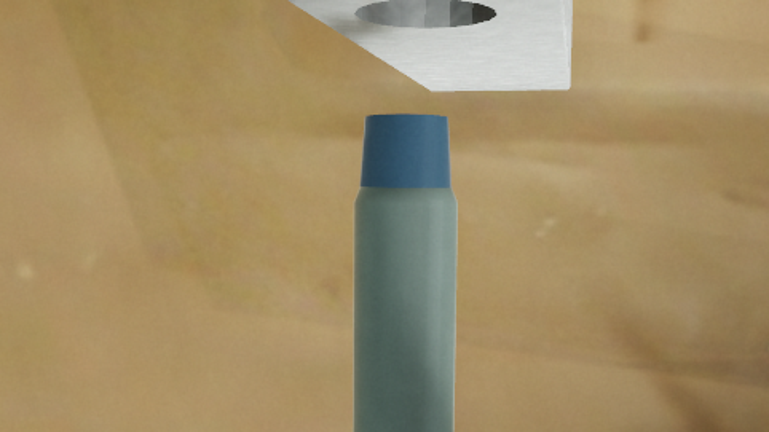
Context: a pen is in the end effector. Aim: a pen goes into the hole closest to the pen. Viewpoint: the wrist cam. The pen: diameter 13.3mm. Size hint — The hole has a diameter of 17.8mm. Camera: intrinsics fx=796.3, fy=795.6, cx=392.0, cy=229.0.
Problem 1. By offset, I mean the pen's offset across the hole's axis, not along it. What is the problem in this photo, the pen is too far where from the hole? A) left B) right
A
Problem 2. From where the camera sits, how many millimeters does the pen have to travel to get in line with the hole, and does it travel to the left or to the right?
2.3 mm, to the right
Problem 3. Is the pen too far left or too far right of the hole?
left
